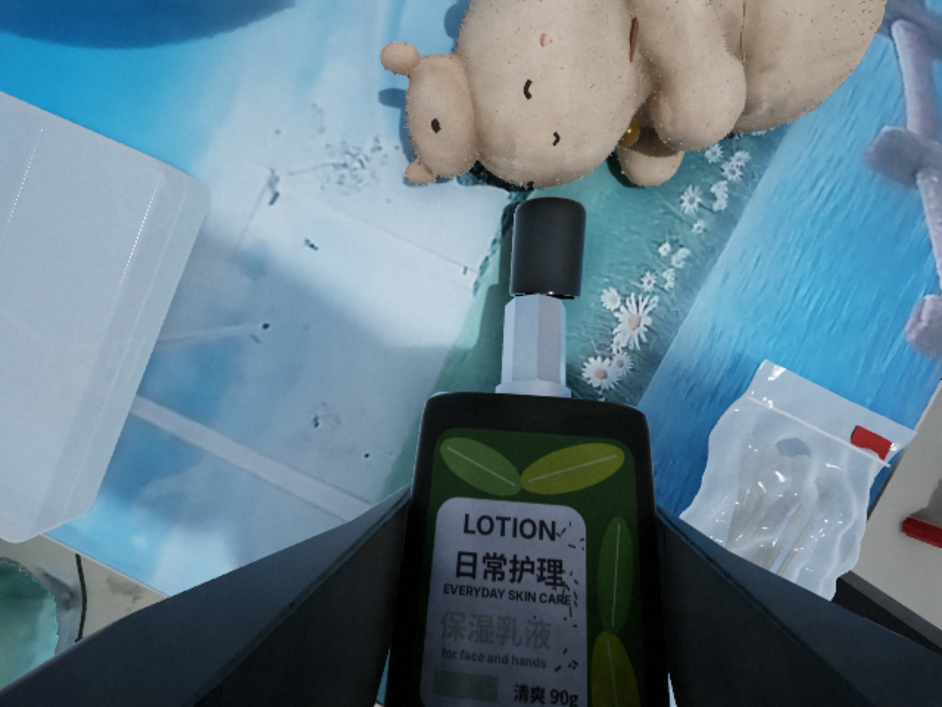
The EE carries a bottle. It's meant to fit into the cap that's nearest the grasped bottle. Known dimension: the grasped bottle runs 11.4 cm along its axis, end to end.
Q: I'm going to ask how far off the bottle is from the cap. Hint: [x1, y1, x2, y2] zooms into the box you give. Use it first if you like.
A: [390, 220, 670, 500]
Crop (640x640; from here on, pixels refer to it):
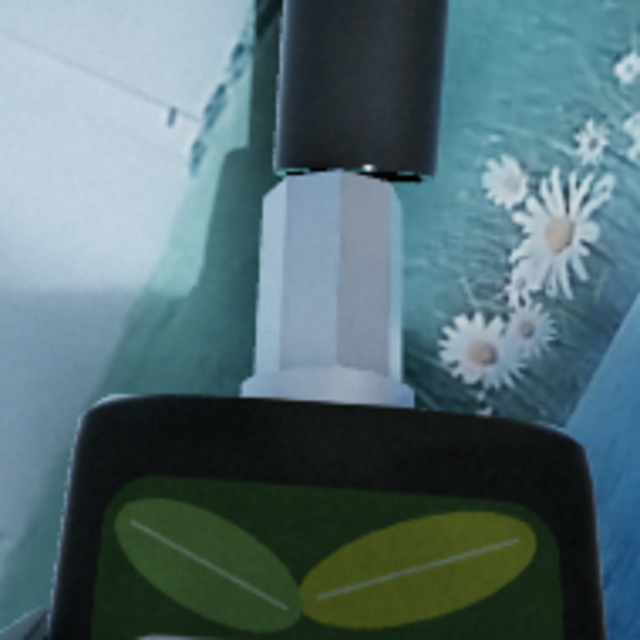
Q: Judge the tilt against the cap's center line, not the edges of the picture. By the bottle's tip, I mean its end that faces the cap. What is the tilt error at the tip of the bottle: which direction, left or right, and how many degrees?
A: Left, 2°
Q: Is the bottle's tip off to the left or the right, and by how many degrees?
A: The left, 2°
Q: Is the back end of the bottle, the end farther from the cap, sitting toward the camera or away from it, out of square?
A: Toward the camera
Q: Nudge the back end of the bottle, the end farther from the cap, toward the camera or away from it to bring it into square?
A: Away from it
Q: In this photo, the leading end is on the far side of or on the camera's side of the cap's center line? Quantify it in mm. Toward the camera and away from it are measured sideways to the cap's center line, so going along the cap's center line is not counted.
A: Can't tell exactly from this view: somewhere between 18.0 mm to the camera's side and 3.0 mm to the far side. A closer look or another angle would help.
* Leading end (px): (332,201)
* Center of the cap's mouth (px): (354,176)
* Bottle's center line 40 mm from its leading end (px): (321,536)
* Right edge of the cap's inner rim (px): (425,179)
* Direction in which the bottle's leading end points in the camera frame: [0.08, -0.94, 0.33]
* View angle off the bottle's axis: 64 degrees
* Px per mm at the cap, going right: 7.7
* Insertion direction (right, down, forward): [0.05, -1.00, -0.05]
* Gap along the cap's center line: 4.0 mm
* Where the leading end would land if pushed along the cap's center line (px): (334,168)
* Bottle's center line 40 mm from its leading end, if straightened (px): (312,526)
